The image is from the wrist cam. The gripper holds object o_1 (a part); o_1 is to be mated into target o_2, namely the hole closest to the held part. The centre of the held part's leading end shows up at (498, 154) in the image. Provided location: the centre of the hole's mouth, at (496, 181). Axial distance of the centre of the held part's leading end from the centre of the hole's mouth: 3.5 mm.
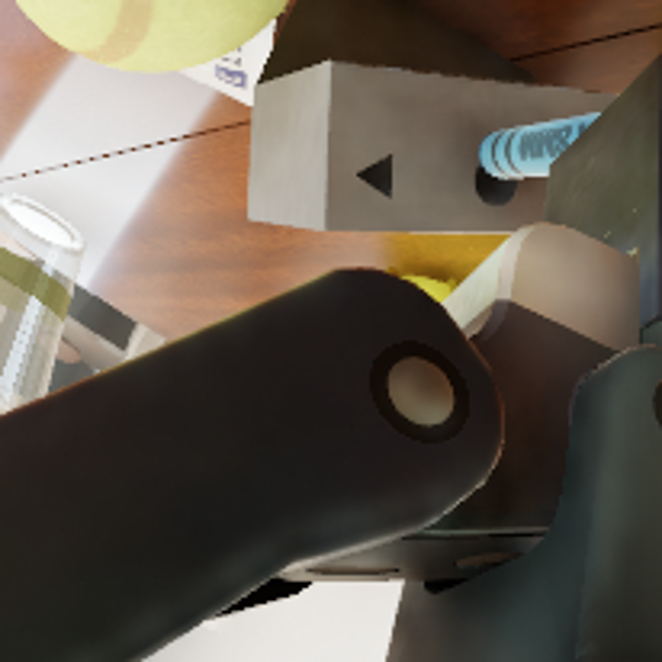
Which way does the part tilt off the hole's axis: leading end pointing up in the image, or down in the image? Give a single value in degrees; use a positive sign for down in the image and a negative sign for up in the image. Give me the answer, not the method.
0.5
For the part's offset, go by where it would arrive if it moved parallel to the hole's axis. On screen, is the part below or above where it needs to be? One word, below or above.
above
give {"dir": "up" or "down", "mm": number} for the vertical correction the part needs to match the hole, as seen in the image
{"dir": "down", "mm": 4.5}
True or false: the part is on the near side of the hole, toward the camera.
True
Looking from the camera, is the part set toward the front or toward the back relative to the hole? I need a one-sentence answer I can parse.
It is set toward the front.
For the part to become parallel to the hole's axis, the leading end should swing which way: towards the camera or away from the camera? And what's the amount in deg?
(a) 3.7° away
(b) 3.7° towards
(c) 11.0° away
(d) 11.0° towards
d
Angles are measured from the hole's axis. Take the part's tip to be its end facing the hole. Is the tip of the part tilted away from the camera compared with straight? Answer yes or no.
yes
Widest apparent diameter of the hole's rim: 50 px
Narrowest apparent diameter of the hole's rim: 43 px
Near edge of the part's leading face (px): (477, 155)
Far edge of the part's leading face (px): (519, 153)
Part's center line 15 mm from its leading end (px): (532, 151)
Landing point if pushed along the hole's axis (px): (487, 155)
